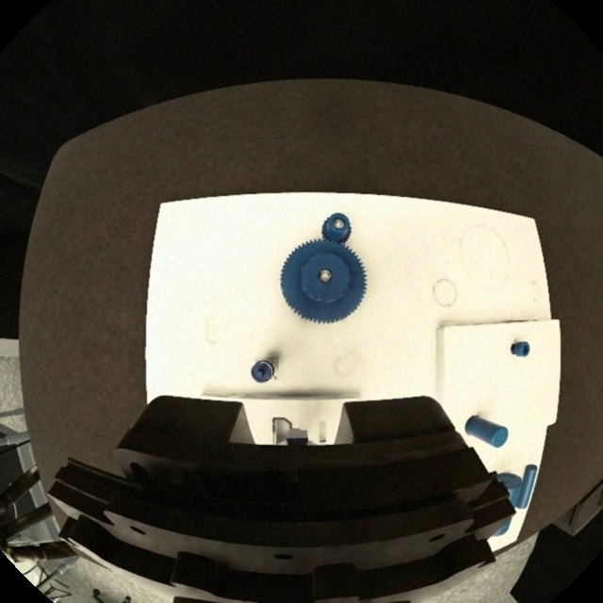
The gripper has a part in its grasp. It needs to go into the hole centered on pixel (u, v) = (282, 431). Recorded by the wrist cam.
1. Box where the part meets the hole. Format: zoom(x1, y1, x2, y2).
zoom(250, 380, 350, 480)
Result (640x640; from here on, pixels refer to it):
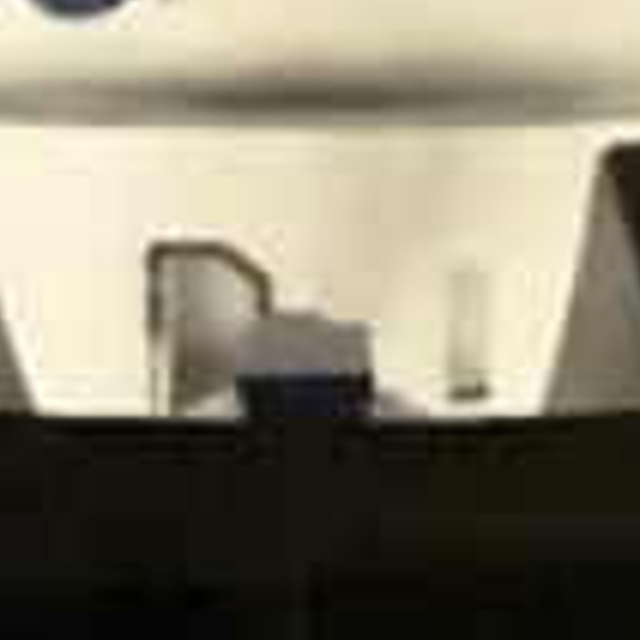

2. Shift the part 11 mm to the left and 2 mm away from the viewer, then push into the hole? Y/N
Yes. It's already straight, so go ahead.

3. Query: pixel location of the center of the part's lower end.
(308, 388)

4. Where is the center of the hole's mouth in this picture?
(209, 334)

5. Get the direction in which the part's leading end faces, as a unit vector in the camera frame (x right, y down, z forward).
[-0.01, 0.17, 0.99]

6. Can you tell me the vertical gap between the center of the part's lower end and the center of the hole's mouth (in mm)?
18 mm

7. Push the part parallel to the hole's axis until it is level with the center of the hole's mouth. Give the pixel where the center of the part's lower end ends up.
(311, 332)

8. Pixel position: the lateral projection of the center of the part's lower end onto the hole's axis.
(197, 390)
